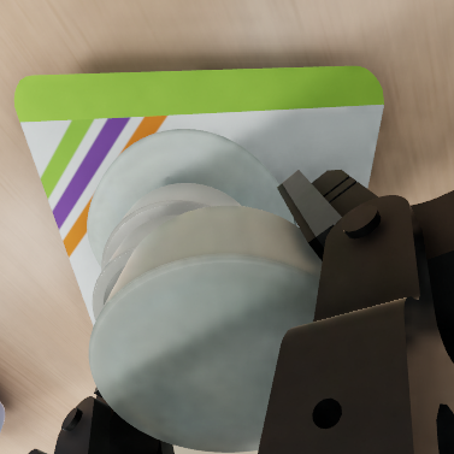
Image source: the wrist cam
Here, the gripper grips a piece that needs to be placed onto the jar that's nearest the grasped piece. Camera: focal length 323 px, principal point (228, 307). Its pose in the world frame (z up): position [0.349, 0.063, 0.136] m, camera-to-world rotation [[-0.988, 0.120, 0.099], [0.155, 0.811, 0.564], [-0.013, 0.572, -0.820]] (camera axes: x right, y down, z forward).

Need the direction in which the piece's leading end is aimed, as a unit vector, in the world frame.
[0.01, -0.01, -1.00]
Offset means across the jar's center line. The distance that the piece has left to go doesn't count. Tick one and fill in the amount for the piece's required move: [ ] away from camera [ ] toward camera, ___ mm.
Away from camera, 7 mm
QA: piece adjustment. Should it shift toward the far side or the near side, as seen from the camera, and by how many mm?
Far side, 7 mm
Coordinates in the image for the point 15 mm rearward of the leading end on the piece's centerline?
(227, 351)
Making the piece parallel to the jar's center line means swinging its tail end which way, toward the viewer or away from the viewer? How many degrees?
toward, 1°
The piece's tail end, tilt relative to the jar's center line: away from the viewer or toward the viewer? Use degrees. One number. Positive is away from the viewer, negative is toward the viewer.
1
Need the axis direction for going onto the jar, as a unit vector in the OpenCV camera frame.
[0.01, -0.57, 0.82]
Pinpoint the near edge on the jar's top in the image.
(182, 242)
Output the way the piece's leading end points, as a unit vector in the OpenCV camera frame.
[0.00, -0.58, 0.81]
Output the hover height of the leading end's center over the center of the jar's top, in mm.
2 mm
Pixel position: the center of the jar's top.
(176, 319)
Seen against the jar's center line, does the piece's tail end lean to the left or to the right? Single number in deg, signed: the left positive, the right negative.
-1
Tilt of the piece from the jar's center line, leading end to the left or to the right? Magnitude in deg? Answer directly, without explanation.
left, 1°
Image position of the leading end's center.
(227, 310)
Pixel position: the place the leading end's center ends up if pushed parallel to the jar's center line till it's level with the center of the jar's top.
(228, 305)
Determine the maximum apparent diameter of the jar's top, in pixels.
169 px
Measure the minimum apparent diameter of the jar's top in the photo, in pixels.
132 px
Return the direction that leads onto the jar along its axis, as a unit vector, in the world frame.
[0.00, 0.00, -1.00]
